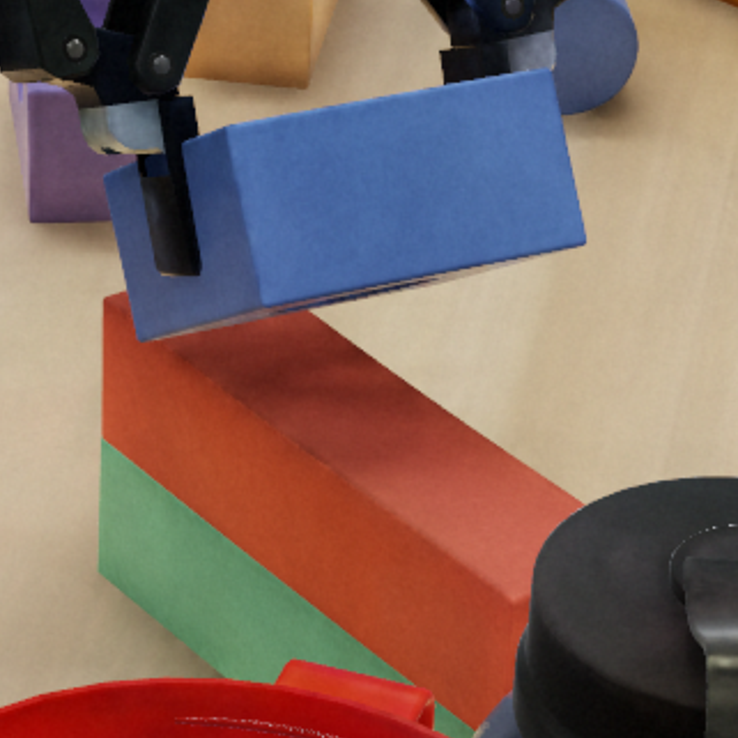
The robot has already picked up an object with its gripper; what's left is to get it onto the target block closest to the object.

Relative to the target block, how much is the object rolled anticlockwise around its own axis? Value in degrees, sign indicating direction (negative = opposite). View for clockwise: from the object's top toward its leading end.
-11

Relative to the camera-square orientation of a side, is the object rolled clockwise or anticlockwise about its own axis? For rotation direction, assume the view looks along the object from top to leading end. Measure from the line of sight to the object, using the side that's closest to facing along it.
Anticlockwise

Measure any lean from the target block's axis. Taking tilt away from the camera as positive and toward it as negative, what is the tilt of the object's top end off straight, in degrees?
+31°

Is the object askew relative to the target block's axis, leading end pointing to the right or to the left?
Right

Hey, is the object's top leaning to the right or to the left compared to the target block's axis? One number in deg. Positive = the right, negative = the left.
-15

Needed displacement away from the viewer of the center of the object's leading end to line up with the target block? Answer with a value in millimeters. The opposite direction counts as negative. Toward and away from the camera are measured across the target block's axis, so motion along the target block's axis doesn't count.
-4.5

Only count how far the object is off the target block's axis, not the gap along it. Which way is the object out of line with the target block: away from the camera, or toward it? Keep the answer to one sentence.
It is out of line away from the camera.

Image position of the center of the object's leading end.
(358, 295)

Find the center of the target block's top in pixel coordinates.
(365, 418)

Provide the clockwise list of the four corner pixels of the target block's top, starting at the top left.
(98, 295), (235, 252), (655, 550), (511, 605)

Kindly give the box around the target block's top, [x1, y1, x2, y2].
[98, 252, 655, 605]

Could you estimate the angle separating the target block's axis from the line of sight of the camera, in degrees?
59°

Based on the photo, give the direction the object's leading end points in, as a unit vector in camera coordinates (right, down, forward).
[0.20, 0.98, 0.04]

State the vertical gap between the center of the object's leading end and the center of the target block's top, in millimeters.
27.7 mm

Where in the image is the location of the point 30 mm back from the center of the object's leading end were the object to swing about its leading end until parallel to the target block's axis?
(365, 170)

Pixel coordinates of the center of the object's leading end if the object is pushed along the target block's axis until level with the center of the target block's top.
(352, 406)
